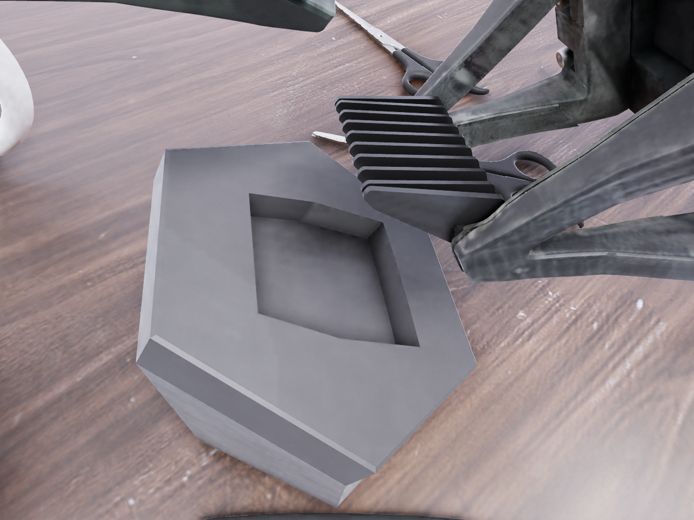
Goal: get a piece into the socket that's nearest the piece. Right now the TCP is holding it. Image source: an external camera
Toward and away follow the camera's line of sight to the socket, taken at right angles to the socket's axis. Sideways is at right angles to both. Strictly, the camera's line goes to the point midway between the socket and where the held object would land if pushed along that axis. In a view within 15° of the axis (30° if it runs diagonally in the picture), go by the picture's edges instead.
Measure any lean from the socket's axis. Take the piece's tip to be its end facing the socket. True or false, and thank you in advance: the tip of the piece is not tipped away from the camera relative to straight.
True
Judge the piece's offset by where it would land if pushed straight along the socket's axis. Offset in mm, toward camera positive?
-4.4 mm
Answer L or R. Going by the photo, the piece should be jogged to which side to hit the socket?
L
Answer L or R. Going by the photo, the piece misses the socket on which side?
R
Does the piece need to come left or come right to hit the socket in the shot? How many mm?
Left, 2.1 mm
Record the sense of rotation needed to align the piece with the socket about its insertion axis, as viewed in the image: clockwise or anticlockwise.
anticlockwise
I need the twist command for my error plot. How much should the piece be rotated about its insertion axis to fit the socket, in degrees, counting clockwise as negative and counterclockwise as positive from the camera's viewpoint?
3°
